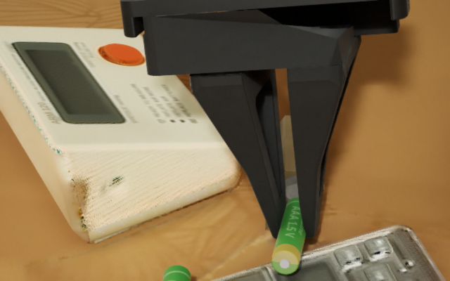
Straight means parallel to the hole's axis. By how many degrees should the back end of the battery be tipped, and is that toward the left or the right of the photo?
7.1°, toward the right.
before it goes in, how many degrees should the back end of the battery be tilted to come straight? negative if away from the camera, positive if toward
-10.0°
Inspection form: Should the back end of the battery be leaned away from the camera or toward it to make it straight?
The back end should be leaned 10.0° away from the camera.
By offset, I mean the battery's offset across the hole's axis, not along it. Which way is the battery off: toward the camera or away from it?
Away from the camera, 3.5 mm.
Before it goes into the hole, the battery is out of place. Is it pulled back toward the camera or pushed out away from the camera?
Pushed out
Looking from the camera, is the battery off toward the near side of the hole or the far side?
Far side
